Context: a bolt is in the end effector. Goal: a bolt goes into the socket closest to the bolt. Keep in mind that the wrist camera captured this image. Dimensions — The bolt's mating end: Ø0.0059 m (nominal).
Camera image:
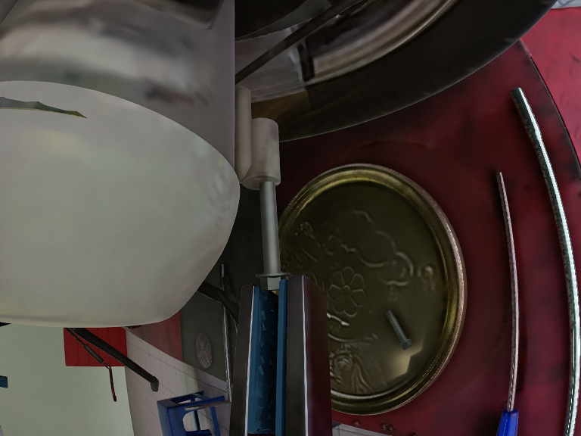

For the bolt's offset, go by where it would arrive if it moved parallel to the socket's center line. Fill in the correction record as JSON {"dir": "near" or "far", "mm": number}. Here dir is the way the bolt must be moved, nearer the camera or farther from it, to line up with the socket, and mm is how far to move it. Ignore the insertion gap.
{"dir": "far", "mm": 3}
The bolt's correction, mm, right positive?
-2 mm
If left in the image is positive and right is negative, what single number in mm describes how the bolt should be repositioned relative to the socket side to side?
+2 mm
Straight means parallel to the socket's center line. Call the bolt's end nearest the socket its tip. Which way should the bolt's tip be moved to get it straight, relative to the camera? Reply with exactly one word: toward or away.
away
